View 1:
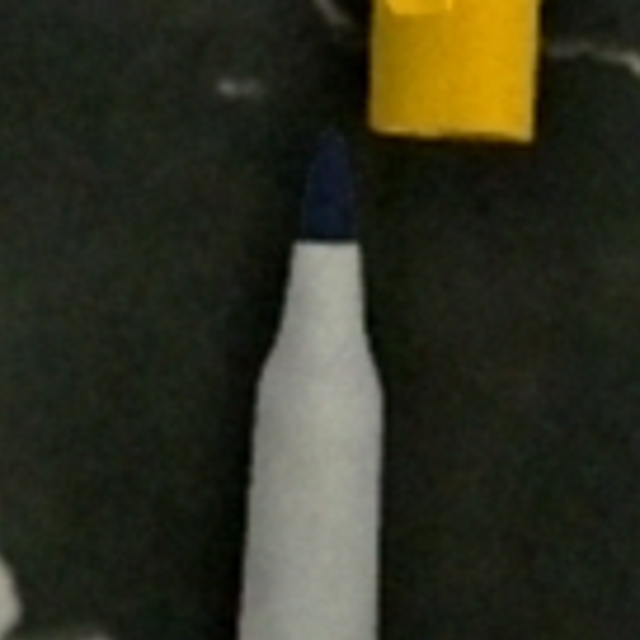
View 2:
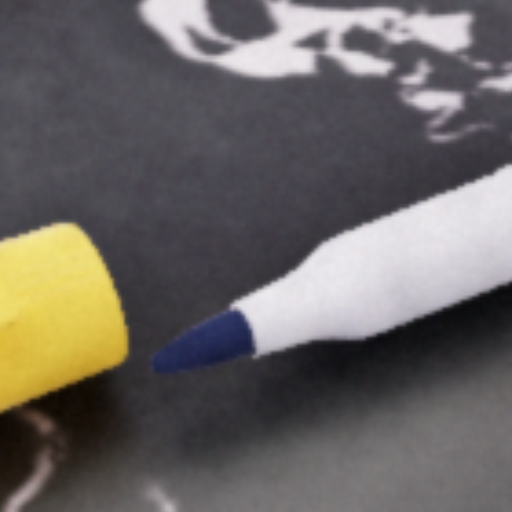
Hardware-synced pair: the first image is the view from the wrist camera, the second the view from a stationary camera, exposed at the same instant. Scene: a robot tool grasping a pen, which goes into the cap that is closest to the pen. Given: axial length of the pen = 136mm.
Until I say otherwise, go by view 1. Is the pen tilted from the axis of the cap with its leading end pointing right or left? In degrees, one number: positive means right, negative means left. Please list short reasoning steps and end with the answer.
Leading end at (332, 130)
20 mm back along its center line: (317, 442)
If it were straight, that would be at (312, 442)
The difference has a component of 4.6 px right
At about 15.38 px/mm, that's 4.6 / 15.38 = 0.3 mm
Its rear end leans asin(0.3 / 20) = 1° that way, so its leading end points left
Answer: -1
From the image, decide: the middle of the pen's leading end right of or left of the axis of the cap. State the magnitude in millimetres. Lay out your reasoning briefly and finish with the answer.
Leading end at (332, 130), cap at (449, 133)
Gap along the axis ≈ 0.4 mm
Pushed straight in, it lands at (333, 124)
Its miss has a component of 116.6 px left
Scale that way ≈ 14.72 px/mm
Offset = 116.6 / 14.72 = 7.9 mm
Answer: Left, 7.9 mm
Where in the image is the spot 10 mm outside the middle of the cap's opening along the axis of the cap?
(442, 286)
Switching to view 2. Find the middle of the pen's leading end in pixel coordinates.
(150, 367)
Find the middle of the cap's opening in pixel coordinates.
(93, 293)
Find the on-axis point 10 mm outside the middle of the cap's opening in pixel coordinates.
(214, 250)
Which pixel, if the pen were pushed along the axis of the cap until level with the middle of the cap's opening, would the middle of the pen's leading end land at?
(145, 369)
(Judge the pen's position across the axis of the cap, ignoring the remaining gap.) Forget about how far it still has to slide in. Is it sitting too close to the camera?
Yes
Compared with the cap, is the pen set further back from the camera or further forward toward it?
Further forward
